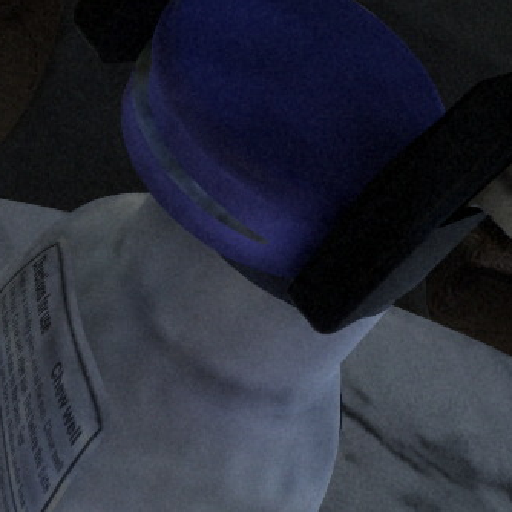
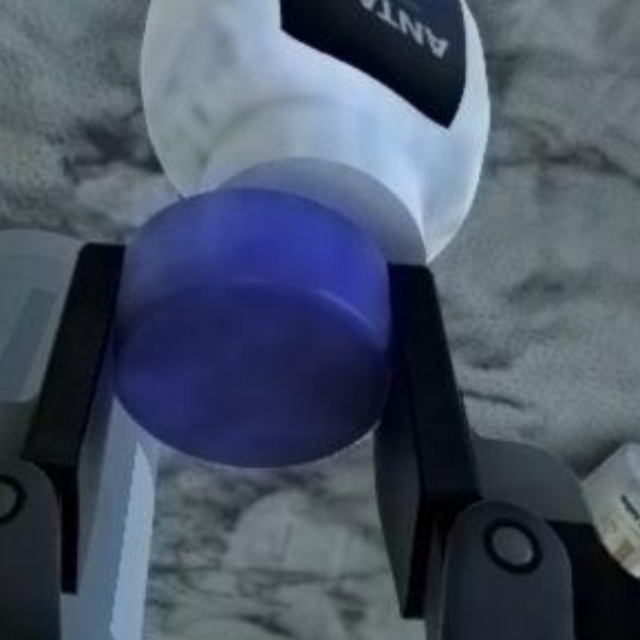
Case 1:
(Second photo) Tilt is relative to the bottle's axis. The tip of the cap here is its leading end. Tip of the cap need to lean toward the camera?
No
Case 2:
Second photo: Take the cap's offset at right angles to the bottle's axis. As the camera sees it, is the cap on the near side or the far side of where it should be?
the far side
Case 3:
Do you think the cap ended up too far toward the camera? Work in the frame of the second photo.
No
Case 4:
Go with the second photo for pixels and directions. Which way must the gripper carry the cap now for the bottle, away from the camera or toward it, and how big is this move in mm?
Toward the camera, 2 mm.
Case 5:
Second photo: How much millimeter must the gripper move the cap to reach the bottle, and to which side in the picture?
7 mm to the right
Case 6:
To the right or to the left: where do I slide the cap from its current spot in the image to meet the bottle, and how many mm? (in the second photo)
To the right, 7 mm
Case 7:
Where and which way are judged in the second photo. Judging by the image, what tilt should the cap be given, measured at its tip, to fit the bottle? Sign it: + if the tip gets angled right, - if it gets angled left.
2.9°
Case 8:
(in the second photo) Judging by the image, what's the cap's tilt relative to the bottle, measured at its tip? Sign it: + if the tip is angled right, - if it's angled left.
-2.9°
